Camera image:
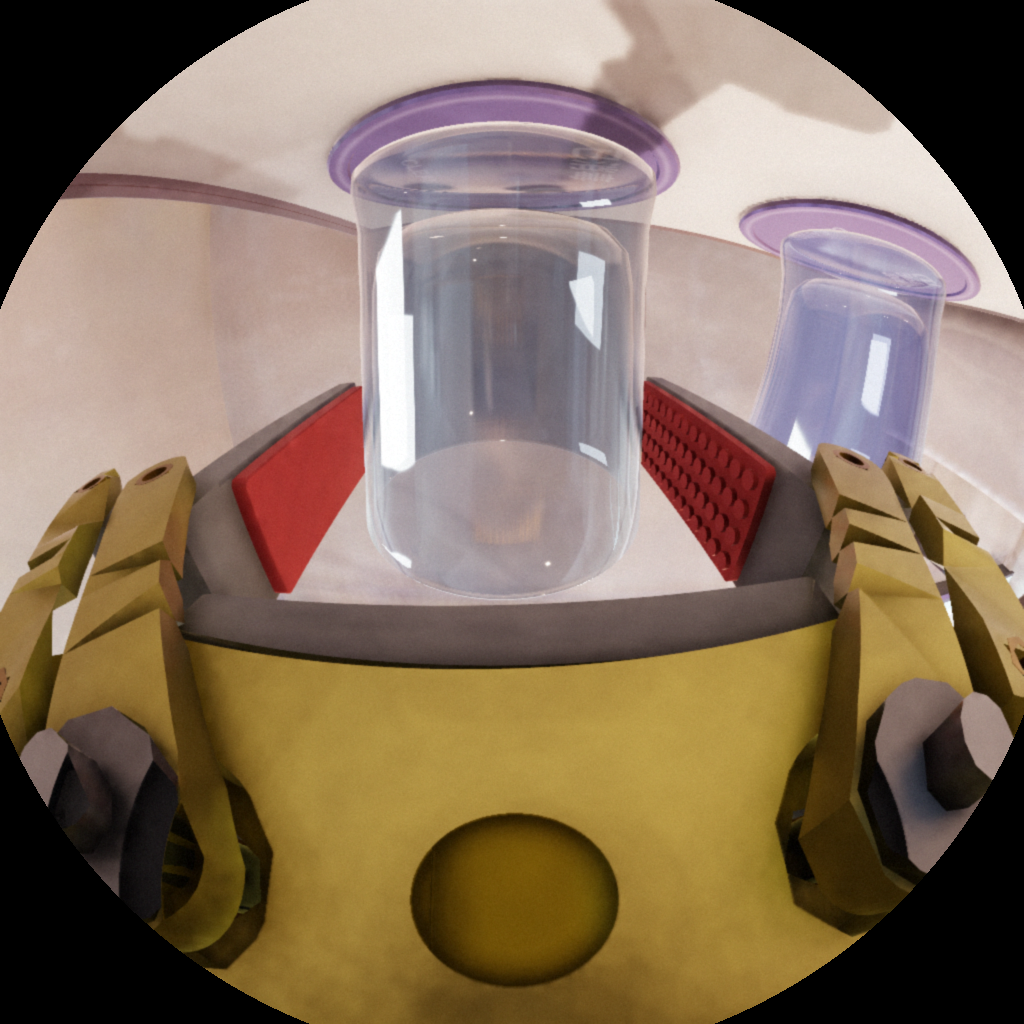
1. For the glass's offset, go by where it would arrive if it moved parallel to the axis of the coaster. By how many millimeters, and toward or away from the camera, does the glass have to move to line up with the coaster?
20.3 mm away from the camera.
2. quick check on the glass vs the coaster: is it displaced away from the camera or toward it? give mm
toward the camera, 20.3 mm
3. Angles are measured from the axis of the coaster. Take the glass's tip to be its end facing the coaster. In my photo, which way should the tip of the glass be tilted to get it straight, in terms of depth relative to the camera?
Away from the camera
